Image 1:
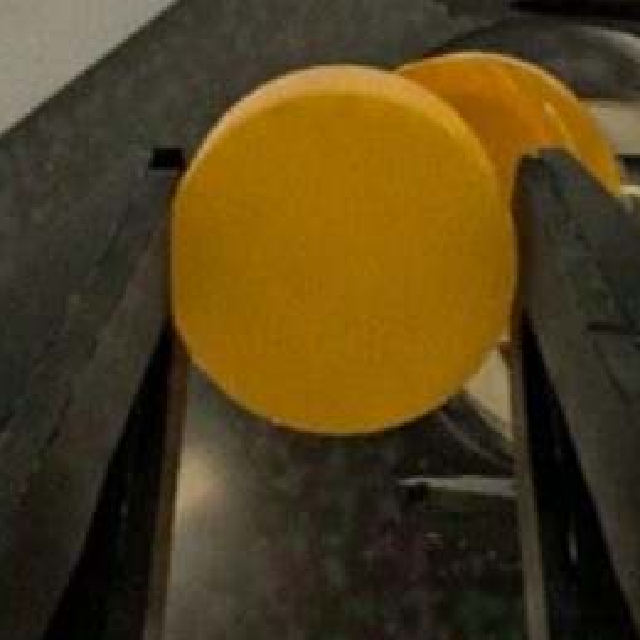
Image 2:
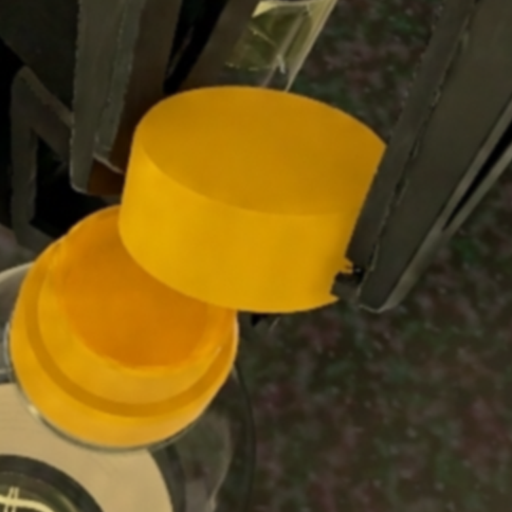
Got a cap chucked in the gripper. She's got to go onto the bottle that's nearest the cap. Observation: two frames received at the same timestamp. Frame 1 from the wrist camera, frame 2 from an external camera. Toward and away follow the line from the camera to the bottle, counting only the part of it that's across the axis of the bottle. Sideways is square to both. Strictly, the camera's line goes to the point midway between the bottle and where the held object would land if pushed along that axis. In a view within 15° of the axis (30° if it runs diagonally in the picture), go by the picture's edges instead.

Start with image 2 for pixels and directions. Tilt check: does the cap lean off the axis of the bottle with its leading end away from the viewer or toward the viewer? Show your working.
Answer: Leading end at x=240, y=236
10 mm back along its center line: x=259, y=163
If it were straight, that would be at x=266, y=194
The difference has a component of 30.2 px away from the viewer
At about 7.62 px/mm, that's 30.2 / 7.62 = 4.0 mm
Its back end leans asin(4.0 / 10) = 24° that way, so its leading end points toward the viewer
Answer: Toward

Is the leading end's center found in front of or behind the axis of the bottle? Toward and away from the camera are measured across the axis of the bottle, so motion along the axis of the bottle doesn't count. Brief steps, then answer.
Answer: Image 2: leading end at x=240, y=236, bottle at x=144, y=285
Image 1: leading end at x=342, y=224, bottle at x=443, y=175
Let g be the gap along the axis, d the offset away from image 2's camera, and s the offset to the right in image 2
s ≈ 7.3 mm
In image 2 it looks 10.0 mm out along the axis: 0.46 g + 0.89 d - 0.05 s = 10.0
In image 1 it looks 5.1 mm out along the axis: 0.27 g - 0.64 d + 0.72 s = 5.1
Solving: g = 12.1 mm, d = 5.4 mm
Answer: Behind

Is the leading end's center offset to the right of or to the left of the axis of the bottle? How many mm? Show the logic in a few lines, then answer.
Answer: Leading end at x=240, y=236, bottle at x=144, y=285
Gap along the axis ≈ 12.3 mm
Pushed straight on, it lands at x=212, y=280
Its miss has a component of 57.2 px to the right
Scale that way ≈ 7.78 px/mm
Offset = 57.2 / 7.78 = 7.4 mm
Answer: Right, 7.4 mm

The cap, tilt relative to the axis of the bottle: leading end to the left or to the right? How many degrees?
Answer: Right, 13°

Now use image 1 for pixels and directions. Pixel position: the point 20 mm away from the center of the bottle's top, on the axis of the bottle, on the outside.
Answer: x=391, y=139

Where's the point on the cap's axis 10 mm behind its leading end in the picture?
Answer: x=340, y=256

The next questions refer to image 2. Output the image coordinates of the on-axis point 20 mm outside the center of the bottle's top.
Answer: x=180, y=210

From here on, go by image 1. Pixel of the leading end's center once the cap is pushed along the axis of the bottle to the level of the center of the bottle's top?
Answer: x=379, y=238

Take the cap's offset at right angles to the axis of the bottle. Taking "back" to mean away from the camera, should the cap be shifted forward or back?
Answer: forward
